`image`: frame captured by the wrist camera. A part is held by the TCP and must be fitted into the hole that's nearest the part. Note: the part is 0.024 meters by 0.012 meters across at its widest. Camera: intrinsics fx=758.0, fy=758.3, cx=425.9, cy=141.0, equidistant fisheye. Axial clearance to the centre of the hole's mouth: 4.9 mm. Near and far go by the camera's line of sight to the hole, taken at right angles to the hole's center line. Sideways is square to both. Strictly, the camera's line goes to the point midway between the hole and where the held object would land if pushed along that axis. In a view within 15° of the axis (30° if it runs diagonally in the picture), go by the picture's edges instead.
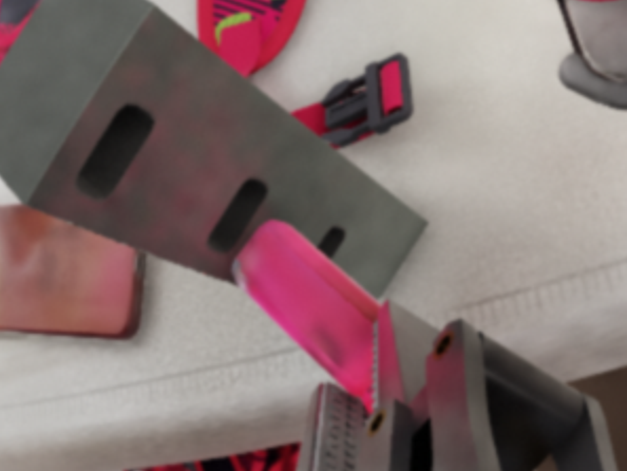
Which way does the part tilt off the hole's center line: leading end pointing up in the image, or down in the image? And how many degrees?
5 degrees up
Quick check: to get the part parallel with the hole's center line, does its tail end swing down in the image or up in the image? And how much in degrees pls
5 degrees up
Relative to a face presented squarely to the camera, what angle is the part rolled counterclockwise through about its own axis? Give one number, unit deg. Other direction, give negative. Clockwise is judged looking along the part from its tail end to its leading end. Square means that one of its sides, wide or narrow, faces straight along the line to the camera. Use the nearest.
11
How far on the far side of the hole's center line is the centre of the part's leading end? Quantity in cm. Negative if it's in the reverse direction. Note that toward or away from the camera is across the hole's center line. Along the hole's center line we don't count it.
0.90
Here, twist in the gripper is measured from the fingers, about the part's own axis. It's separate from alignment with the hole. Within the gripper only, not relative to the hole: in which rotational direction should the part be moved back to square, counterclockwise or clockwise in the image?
Counterclockwise
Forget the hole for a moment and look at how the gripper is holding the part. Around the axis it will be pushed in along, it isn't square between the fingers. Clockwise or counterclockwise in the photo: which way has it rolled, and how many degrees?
clockwise, 13 degrees
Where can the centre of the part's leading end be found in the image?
(253, 245)
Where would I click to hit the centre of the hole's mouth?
(237, 215)
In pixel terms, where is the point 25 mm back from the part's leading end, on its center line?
(305, 293)
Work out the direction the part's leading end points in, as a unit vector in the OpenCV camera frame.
[-0.72, -0.50, 0.48]
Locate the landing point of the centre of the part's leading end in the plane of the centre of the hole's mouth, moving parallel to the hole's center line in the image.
(243, 237)
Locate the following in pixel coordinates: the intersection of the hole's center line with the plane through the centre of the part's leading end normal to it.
(248, 223)
